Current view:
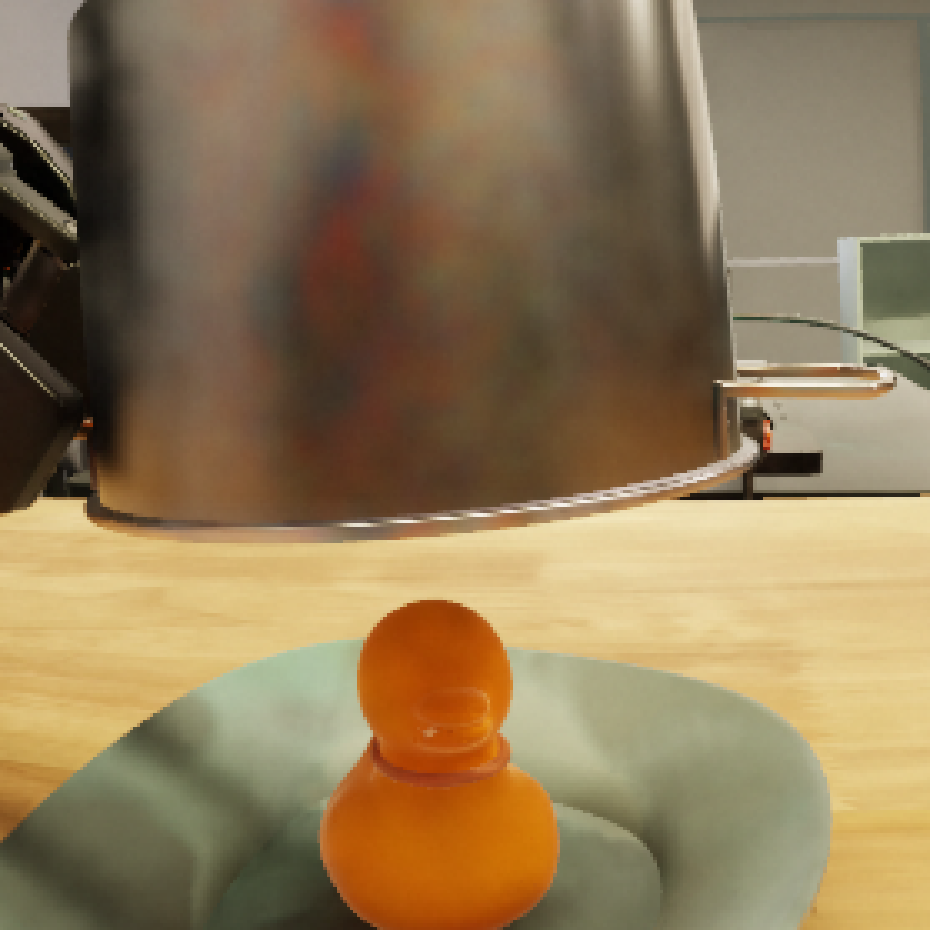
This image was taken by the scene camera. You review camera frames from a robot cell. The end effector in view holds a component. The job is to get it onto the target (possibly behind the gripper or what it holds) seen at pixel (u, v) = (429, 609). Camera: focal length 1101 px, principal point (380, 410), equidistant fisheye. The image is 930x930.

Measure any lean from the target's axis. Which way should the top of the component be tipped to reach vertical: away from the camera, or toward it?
toward
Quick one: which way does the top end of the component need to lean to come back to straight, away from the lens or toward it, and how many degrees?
Toward the lens, 3°
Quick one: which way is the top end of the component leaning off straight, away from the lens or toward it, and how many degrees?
Away from the lens, 3°
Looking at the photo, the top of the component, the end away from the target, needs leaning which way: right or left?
right
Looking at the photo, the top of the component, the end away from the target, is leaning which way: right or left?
left
